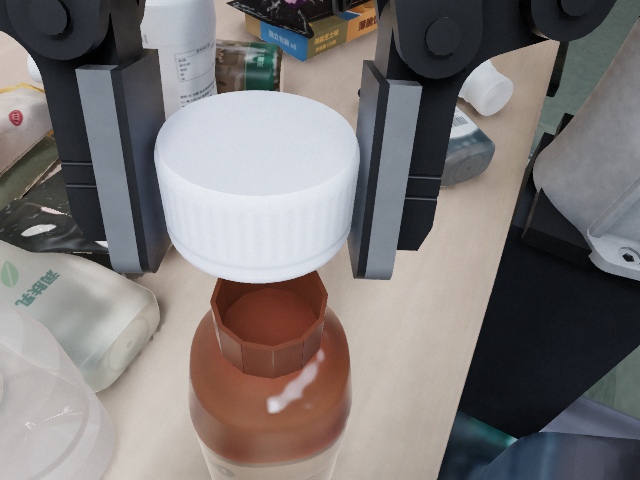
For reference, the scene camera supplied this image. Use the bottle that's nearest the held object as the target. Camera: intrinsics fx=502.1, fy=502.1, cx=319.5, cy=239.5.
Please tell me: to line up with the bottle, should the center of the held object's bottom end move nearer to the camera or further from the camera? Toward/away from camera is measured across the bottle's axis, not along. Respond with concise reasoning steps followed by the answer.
Leading end at (260, 220), bottle at (269, 297)
Gap along the axis ≈ 39.5 mm
Pushed straight on, it lands at (263, 316)
Its miss has a component of 18.2 px nearer to the camera
Scale that way ≈ 3.05 px/mm
Offset = 18.2 / 3.05 = 6.0 mm
So: Further

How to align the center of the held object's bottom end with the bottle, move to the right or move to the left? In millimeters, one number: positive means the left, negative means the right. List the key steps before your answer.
Leading end at (260, 220), bottle at (269, 297)
Gap along the axis ≈ 39.5 mm
Pushed straight on, it lands at (263, 316)
Its miss has a component of 6.3 px to the left
Scale that way ≈ 3.6 px/mm
Offset = 6.3 / 3.6 = 1.8 mm
So: -1.8

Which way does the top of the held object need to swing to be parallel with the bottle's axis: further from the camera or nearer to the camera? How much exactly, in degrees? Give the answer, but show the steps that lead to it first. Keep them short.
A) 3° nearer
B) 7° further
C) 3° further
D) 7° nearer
Leading end at (260, 220)
20 mm back along its center line: (259, 139)
If it were straight, that would be at (258, 147)
The difference has a component of 9.0 px further from the camera
At about 3.47 px/mm, that's 9.0 / 3.47 = 2.6 mm
Its top leans asin(2.6 / 20) = 7° that way, so its leading end points nearer to the camera
So: D

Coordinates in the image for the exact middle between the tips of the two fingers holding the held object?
(258, 229)

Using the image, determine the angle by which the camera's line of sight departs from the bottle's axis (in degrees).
33°

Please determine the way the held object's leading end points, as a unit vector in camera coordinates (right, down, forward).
[-0.06, 0.73, 0.68]
